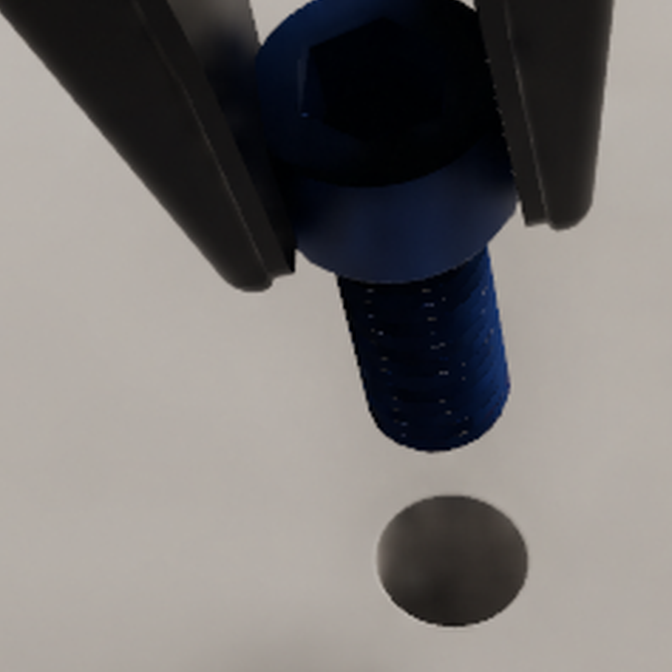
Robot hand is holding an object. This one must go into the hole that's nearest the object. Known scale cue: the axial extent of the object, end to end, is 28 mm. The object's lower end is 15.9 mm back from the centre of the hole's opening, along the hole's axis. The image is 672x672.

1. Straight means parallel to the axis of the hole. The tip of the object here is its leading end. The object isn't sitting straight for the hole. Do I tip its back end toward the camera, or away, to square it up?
Away

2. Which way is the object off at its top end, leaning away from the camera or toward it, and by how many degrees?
Toward the camera, 7.0°

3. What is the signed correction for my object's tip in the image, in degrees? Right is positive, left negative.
-4.9°

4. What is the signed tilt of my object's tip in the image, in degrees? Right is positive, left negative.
4.9°
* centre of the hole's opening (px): x=451, y=558
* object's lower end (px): x=438, y=393
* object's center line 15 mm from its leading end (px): x=407, y=239
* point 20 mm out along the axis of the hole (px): x=444, y=346
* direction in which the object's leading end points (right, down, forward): [0.18, 0.69, 0.71]
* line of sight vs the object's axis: 31.3 degrees
